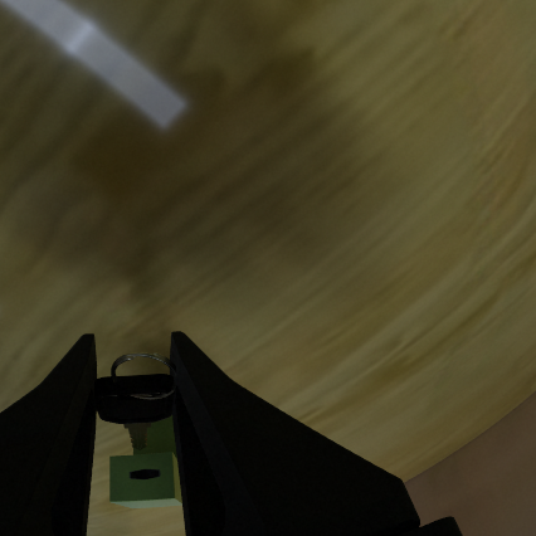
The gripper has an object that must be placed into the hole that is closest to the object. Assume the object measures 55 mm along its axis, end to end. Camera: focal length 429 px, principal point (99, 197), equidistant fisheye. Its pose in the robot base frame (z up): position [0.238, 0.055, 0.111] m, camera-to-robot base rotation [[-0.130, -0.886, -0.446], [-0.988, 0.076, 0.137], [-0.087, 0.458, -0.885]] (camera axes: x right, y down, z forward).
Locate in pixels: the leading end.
(139, 448)

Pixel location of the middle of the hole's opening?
(144, 474)

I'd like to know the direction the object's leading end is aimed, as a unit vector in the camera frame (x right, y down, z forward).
[0.11, 0.83, 0.55]

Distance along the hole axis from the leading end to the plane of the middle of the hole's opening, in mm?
Can't tell exactly when looking along the axis: roughly 0 to 7 mm. A side view would help.

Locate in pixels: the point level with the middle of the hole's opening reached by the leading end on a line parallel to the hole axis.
(141, 449)

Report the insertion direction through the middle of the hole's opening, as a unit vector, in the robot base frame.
[-0.94, -0.09, -0.32]

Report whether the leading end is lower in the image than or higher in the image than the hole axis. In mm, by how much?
Higher, 8.8 mm

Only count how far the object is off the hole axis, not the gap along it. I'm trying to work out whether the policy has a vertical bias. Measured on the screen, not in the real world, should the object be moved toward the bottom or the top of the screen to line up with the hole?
Bottom

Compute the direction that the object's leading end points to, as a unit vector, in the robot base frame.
[-0.99, 0.03, -0.12]

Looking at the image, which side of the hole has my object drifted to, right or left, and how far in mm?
Left, 0.9 mm

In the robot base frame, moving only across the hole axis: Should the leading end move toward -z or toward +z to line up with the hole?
+z

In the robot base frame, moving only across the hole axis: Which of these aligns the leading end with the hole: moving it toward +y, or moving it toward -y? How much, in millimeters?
-y, 1.3 mm

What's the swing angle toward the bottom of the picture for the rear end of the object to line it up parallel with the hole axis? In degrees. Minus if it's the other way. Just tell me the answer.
+11.3

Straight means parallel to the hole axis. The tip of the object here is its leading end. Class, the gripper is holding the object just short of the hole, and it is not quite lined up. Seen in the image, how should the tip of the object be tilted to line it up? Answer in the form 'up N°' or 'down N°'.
up 11.3°

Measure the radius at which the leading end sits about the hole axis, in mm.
8.9 mm
